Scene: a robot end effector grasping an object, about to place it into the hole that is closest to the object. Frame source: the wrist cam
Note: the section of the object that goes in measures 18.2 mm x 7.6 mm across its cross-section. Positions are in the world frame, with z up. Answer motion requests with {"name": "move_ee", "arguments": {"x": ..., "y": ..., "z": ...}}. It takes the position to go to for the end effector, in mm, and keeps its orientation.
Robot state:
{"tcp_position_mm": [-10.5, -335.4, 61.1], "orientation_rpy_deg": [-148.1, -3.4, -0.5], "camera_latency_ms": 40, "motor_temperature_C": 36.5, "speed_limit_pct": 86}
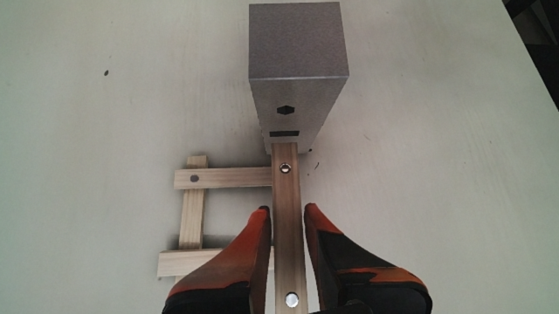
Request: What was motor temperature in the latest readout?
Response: 36.5 C
